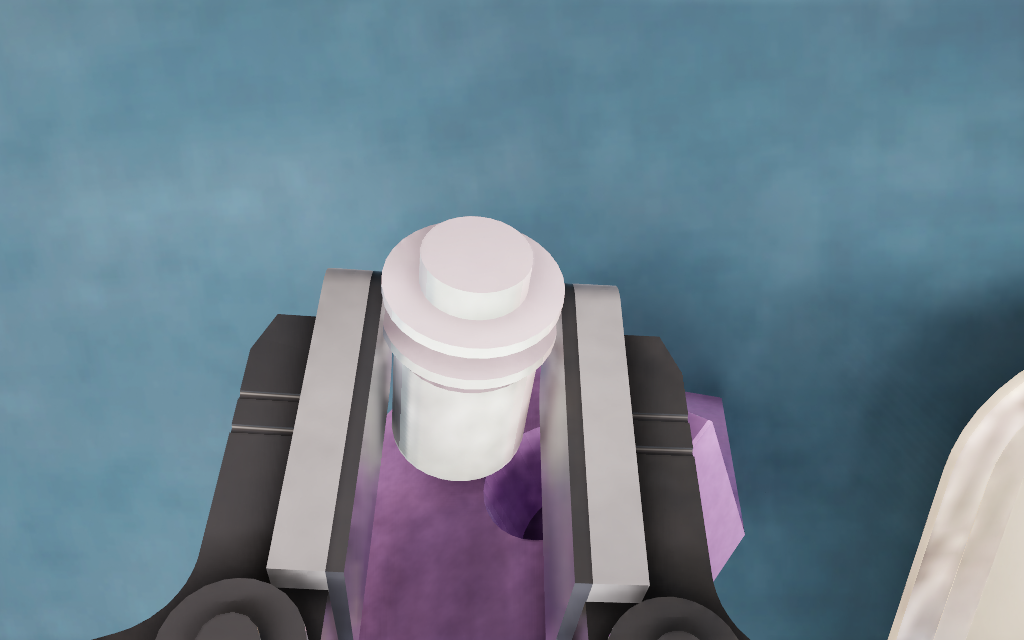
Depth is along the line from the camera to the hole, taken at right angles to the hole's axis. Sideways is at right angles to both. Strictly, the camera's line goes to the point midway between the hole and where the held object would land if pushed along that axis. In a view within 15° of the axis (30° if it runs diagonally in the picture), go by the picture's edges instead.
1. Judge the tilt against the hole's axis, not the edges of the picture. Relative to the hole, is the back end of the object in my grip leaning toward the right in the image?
Yes

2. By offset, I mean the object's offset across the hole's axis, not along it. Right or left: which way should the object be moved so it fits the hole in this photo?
right

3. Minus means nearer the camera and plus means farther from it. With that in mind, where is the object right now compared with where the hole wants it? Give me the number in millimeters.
+6.2 mm

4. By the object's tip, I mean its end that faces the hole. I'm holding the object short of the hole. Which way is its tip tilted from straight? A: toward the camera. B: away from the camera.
B

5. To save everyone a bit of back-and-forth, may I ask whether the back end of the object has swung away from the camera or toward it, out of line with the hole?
Toward
